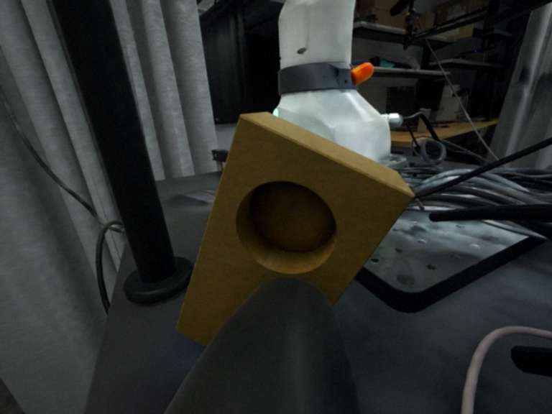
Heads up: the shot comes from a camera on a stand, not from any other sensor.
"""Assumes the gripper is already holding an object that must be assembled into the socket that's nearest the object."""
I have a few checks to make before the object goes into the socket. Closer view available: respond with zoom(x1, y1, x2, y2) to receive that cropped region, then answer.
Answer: zoom(140, 84, 470, 414)
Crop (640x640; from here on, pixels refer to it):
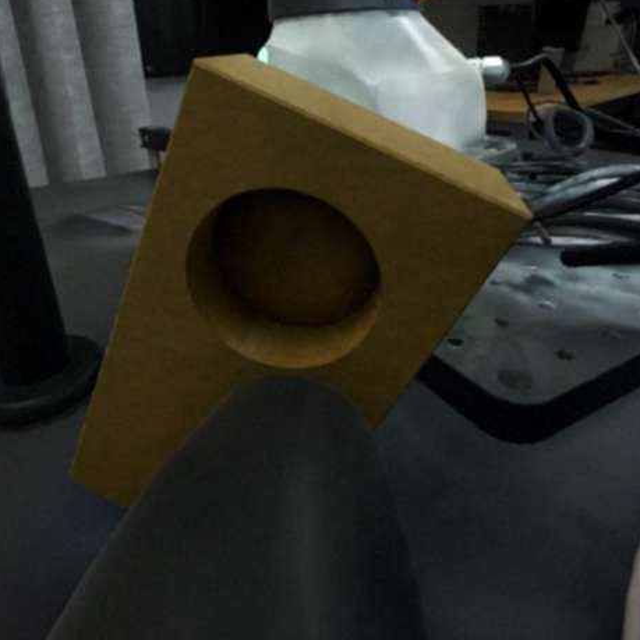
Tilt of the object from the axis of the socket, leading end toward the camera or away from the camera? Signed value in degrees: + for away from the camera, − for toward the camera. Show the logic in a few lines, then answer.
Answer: If it were straight, the object would be seen about 46° from end-on
It's seen about 49° from end-on
Its rear end leans 49 - 46 = 3° away from the camera, so its leading end points toward the camera
Answer: -3
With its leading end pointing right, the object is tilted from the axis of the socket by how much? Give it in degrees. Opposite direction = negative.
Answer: -3
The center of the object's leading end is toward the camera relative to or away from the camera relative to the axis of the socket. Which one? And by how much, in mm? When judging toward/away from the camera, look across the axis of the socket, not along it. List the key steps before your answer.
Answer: Leading end at (295, 430), socket at (278, 284)
Gap along the axis ≈ 15.1 mm
Pushed straight in, it lands at (311, 371)
Its miss has a component of 69.2 px away from the camera
Scale that way ≈ 4.53 px/mm
Offset = 69.2 / 4.53 = 15.3 mm
Answer: away, 15.3 mm
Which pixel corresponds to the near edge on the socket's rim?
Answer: (308, 193)
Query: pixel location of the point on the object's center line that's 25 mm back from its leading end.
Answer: (258, 602)
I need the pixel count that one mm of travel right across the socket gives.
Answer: 5.6
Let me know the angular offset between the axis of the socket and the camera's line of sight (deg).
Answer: 31°
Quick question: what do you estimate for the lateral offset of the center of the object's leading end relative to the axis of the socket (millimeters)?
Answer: 18.8 mm
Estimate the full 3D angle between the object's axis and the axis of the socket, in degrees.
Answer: 4°
